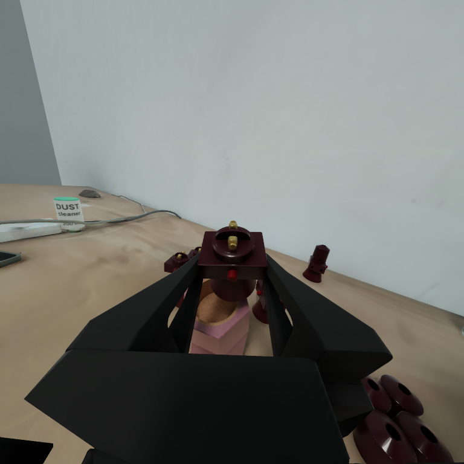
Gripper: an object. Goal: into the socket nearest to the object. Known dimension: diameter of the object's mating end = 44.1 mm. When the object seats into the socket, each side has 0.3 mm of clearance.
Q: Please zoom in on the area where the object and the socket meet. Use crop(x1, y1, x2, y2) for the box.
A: crop(150, 190, 300, 340)
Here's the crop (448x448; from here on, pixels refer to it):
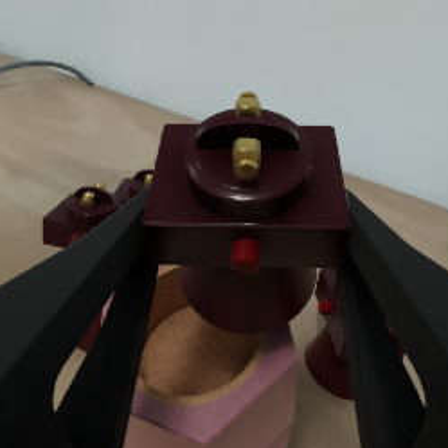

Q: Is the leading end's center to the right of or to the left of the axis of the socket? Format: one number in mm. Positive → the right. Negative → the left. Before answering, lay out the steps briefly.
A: Leading end at (248, 264), socket at (194, 321)
Gap along the axis ≈ 15.7 mm
Pushed straight in, it lands at (249, 292)
Its miss has a component of 58.2 px to the right
Scale that way ≈ 3.0 px/mm
Offset = 58.2 / 3.0 = 19.4 mm
Answer: +19.4

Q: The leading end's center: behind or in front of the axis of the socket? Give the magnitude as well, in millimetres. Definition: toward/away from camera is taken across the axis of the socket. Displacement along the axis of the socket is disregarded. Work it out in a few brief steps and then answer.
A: Leading end at (248, 264), socket at (194, 321)
Gap along the axis ≈ 15.7 mm
Pushed straight in, it lands at (249, 292)
Its miss has a component of 20.2 px away from the viewer
Scale that way ≈ 2.74 px/mm
Offset = 20.2 / 2.74 = 7.4 mm
Answer: 7.4 mm behind

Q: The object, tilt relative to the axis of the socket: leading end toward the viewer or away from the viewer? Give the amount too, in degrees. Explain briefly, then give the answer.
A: If it were straight, the object would be seen about 36° from end-on
It's seen about 29° from end-on
Its tail end leans 36 - 29 = 7° toward the viewer, so its leading end points away from the viewer
Answer: 7° away

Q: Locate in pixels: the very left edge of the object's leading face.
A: (179, 274)

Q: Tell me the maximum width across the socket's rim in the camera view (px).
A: 144

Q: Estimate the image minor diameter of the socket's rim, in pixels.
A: 127

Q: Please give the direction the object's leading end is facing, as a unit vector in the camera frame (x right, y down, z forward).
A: [0.01, 0.72, 0.69]

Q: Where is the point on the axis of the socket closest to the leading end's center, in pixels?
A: (188, 293)
